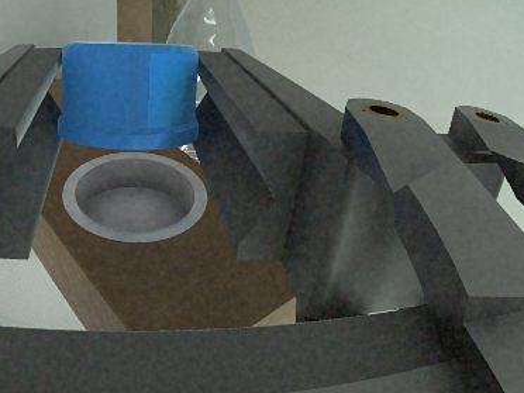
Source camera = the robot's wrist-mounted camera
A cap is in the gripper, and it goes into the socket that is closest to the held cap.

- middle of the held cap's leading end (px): (127, 132)
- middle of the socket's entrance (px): (135, 191)
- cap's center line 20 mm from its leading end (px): (130, 46)
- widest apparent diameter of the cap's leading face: 140 px
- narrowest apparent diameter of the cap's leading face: 30 px
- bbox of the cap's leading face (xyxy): [57, 119, 197, 150]
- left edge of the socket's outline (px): (75, 189)
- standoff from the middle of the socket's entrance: 3.3 cm
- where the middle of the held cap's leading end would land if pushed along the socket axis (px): (125, 235)

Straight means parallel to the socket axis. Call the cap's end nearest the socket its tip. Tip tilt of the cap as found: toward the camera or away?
As found, the tip is tilted 18° toward the camera.

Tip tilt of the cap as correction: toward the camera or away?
As correction, the tip should be tilted 18° away from the camera.

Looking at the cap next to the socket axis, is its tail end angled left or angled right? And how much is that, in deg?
0°

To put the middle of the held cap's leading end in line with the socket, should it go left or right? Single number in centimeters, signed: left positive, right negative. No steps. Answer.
-0.2

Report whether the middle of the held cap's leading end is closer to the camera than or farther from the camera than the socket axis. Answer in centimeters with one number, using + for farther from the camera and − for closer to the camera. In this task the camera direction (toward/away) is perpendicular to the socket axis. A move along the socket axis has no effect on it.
-2.0

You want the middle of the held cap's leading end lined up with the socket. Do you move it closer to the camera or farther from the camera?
farther
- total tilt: 18°
